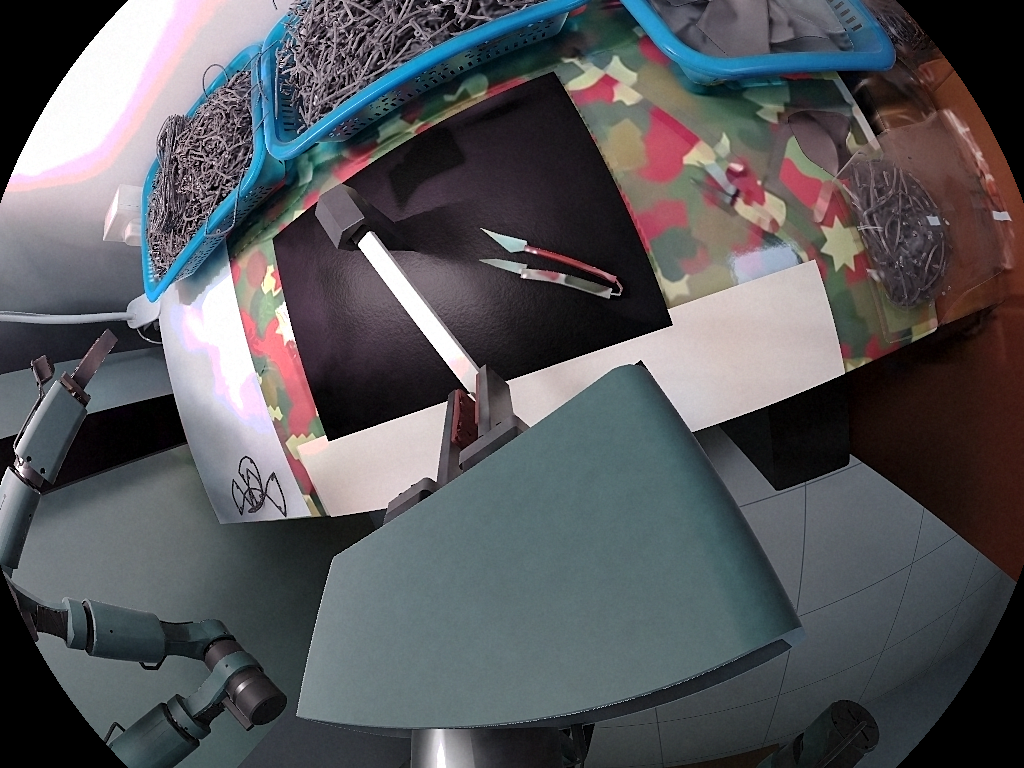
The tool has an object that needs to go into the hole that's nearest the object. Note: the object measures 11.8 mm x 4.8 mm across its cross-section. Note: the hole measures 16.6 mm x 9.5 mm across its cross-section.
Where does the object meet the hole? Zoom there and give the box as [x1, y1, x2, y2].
[320, 190, 420, 290]
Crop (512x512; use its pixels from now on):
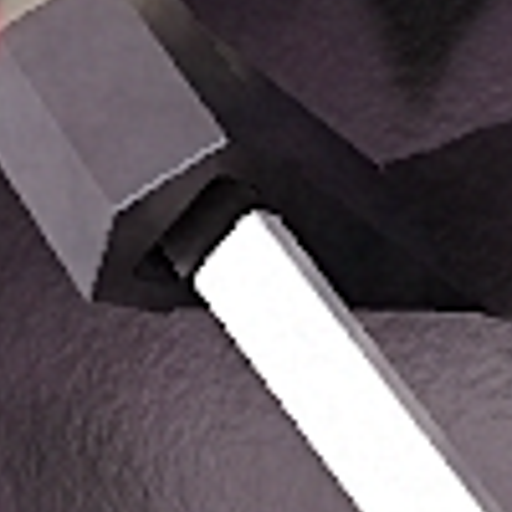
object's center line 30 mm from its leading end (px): (372, 432)
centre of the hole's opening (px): (195, 231)
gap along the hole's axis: 6 mm
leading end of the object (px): (231, 244)
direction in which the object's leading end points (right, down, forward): [-0.62, -0.79, -0.04]
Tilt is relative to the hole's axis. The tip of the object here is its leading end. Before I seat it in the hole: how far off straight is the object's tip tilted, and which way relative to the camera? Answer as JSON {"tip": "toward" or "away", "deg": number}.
{"tip": "toward", "deg": 2.7}
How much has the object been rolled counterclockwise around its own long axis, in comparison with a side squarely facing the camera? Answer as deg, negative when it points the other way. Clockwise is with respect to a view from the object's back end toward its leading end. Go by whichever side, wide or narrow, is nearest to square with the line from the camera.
25.1
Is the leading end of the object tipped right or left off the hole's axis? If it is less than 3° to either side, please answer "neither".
neither
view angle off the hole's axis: 57.0°
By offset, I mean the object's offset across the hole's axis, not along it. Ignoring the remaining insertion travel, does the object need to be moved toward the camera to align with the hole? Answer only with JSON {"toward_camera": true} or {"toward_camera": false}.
{"toward_camera": false}
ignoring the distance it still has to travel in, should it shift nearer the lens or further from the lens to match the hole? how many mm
further from the lens, 2 mm
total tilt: 3.0°
